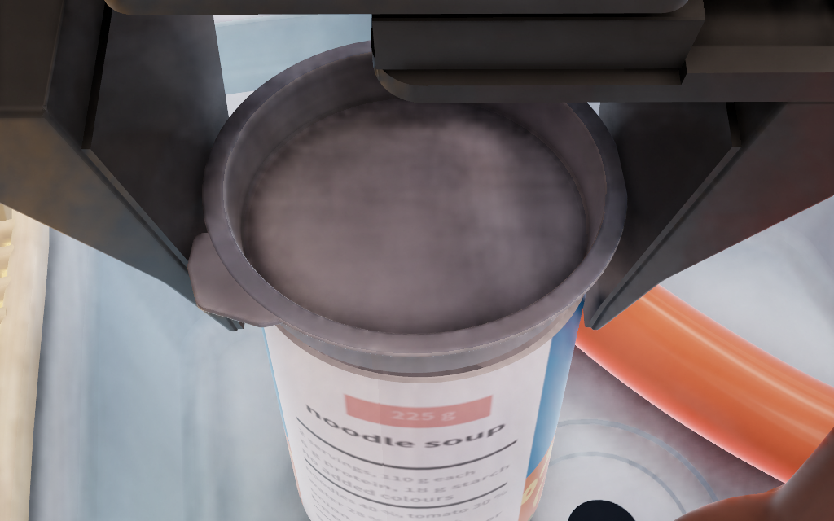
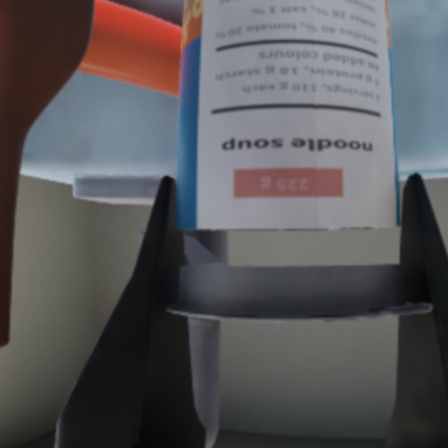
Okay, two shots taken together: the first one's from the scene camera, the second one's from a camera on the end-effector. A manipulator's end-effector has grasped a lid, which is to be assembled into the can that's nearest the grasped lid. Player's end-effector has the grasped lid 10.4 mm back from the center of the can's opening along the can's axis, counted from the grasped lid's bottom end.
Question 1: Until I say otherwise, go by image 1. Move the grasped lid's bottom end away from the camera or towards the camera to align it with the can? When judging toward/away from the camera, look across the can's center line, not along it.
Away
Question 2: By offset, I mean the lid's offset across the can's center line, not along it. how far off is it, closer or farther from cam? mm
closer, 5 mm
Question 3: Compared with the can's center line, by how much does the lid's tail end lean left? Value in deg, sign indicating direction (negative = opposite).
0
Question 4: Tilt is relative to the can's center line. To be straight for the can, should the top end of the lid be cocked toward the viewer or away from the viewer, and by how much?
Away from the viewer, 5°
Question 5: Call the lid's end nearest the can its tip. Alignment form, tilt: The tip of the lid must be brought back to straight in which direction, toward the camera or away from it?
The tip must be brought back 5° toward the camera.
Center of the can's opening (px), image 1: [419, 239]
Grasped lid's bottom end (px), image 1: [415, 219]
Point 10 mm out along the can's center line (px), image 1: [419, 199]
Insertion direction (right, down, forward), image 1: [0.00, 0.67, 0.75]
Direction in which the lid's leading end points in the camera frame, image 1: [0.00, 0.60, 0.80]
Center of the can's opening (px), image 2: [288, 229]
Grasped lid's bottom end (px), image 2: [291, 267]
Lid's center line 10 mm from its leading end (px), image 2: [292, 304]
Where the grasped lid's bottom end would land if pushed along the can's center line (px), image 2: [291, 229]
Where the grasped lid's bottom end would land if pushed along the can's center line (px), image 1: [415, 260]
